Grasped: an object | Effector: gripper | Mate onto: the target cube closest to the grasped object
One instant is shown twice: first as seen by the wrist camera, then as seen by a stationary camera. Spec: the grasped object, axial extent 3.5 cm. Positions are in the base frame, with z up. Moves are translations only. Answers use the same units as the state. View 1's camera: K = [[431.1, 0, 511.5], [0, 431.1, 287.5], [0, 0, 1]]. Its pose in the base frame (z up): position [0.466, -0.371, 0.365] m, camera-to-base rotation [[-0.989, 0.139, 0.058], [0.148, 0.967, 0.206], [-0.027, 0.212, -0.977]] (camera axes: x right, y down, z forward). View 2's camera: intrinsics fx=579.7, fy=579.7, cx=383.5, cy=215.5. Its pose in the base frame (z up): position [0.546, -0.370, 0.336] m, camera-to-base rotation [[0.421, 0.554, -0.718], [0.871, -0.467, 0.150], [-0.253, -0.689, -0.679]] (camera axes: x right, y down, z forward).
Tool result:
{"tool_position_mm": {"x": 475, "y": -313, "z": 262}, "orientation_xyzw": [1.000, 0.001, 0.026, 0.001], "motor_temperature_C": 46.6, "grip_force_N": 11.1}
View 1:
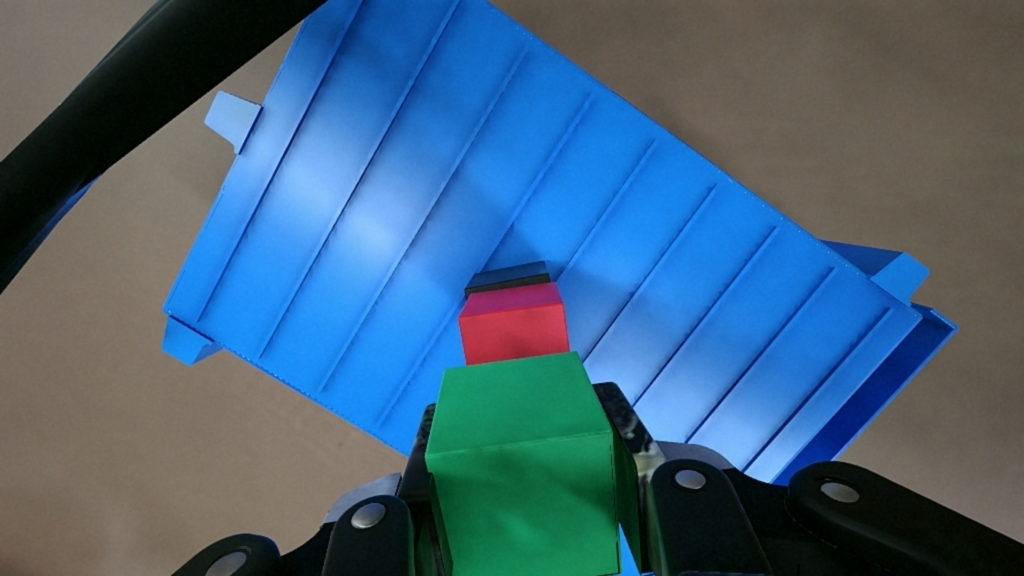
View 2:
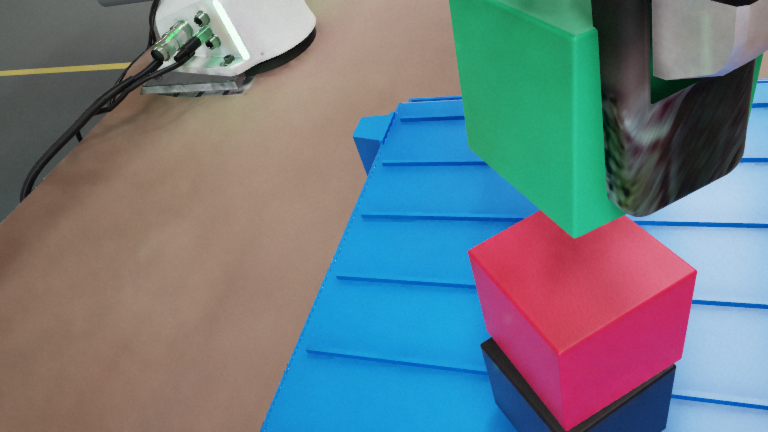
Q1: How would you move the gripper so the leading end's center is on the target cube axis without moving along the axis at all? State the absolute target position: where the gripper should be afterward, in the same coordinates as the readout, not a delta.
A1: {"x": 475, "y": -318, "z": 262}
